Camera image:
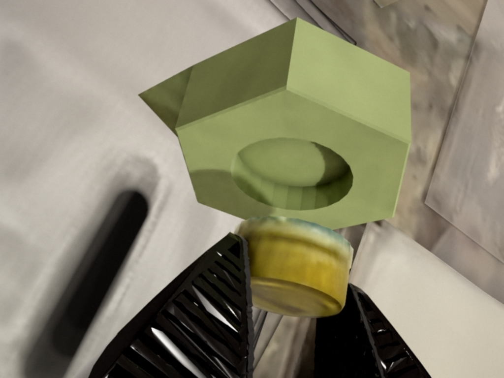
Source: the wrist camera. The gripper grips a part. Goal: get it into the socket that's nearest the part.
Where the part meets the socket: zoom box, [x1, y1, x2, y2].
[150, 20, 450, 320]
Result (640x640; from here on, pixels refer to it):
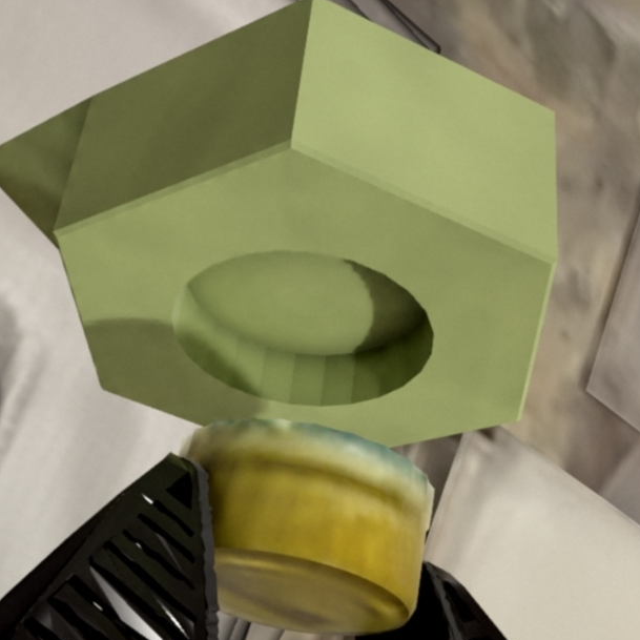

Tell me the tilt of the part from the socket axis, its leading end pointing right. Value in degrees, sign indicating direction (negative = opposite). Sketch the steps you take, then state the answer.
Leading end at (304, 476)
10 mm back along its center line: (288, 563)
If it were straight, that would be at (294, 559)
The difference has a component of 5.7 px left
At about 9.53 px/mm, that's 5.7 / 9.53 = 0.6 mm
Its tail end leans asin(0.6 / 10) = 3° that way, so its leading end points right
=> 3

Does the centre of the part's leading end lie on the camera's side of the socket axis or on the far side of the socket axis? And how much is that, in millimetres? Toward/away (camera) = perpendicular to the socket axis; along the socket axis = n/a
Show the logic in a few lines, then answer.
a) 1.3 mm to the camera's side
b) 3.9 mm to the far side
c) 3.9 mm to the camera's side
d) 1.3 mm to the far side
Leading end at (304, 476), socket at (300, 335)
Gap along the axis ≈ 21.6 mm
Pushed straight in, it lands at (322, 318)
Its miss has a component of 18.8 px towards the camera
Scale that way ≈ 4.86 px/mm
Offset = 18.8 / 4.86 = 3.9 mm
=> c

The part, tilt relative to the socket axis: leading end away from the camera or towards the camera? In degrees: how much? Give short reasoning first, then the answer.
Leading end at (304, 476)
10 mm back along its center line: (288, 563)
If it were straight, that would be at (294, 559)
The difference has a component of 4.7 px away from the camera
At about 4.02 px/mm, that's 4.7 / 4.02 = 1.2 mm
Its tail end leans asin(1.2 / 10) = 7° that way, so its leading end points towards the camera
=> 7 degrees towards

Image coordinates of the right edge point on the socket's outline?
(432, 351)

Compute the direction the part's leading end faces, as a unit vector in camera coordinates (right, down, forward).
[0.20, -0.87, 0.45]

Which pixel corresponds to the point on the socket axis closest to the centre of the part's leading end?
(280, 490)
